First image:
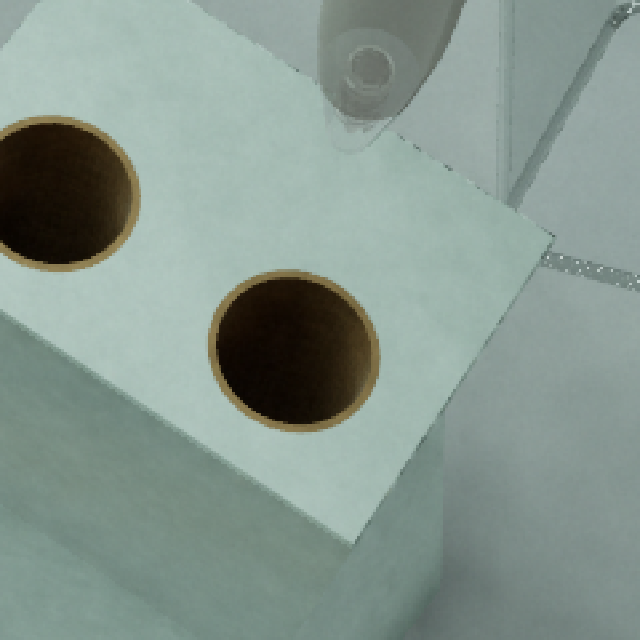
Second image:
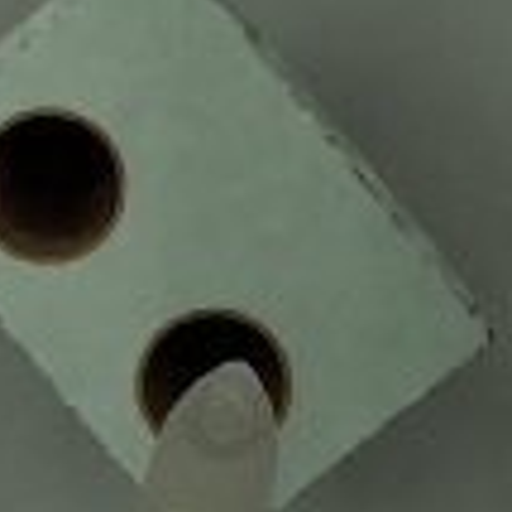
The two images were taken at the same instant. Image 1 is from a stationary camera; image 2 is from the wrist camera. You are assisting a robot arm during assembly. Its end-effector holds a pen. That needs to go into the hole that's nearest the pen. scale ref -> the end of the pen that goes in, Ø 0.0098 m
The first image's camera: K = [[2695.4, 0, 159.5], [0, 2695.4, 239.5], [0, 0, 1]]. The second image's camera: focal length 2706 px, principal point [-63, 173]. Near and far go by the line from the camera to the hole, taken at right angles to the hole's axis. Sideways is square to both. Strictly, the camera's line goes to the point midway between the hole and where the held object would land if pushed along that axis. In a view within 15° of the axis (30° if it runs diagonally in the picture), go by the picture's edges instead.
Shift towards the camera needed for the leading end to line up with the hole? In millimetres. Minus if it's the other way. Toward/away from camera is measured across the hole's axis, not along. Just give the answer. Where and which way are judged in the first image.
6.0
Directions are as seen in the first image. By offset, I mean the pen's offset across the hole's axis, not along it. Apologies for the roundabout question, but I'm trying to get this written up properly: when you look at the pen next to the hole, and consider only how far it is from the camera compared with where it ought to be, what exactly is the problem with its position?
It's too far from the camera
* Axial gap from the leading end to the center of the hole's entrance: 29.0 mm
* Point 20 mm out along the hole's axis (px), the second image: [219, 432]
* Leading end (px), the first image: [348, 135]
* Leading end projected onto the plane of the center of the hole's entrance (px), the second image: [226, 316]
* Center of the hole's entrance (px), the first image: [294, 350]
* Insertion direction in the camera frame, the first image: [-0.14, 0.41, 0.90]
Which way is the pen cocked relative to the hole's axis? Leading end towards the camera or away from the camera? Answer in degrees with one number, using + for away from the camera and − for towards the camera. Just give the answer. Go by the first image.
5
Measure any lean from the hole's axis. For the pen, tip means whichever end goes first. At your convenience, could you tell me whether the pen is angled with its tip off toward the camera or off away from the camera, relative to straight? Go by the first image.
Away
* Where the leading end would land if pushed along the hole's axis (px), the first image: [283, 278]
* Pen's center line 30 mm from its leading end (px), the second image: [211, 477]
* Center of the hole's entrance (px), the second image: [213, 385]
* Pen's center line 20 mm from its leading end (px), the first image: [383, 30]
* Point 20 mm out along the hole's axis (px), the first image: [339, 260]
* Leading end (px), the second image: [236, 379]
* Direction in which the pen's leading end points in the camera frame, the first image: [-0.06, 0.35, 0.93]
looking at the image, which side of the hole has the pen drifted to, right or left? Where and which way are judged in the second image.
right
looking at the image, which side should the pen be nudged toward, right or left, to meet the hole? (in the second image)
left
